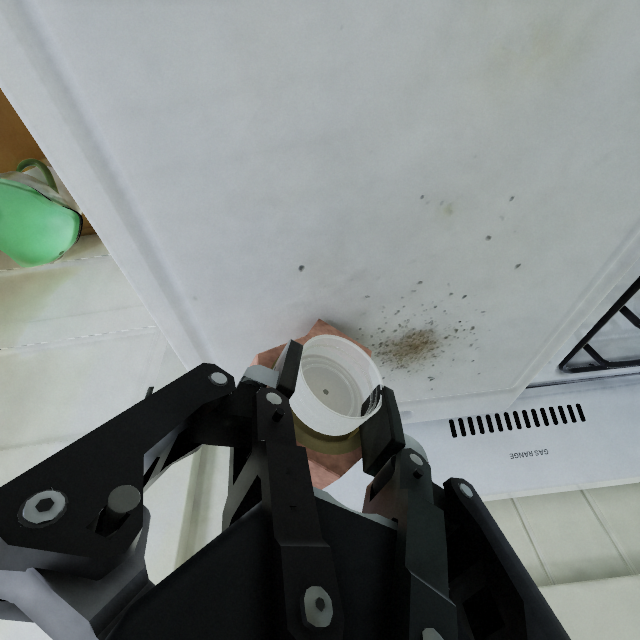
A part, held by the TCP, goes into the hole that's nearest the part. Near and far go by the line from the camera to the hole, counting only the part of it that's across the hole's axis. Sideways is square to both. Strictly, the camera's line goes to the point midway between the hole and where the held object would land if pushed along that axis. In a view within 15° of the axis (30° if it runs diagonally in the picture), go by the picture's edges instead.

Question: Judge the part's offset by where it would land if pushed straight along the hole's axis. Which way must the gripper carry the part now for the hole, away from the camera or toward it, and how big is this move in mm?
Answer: Away from the camera, 2.3 mm.
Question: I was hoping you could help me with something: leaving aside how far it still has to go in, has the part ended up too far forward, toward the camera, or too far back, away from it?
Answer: forward
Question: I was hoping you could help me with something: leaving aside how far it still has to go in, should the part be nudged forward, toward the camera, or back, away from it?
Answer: back
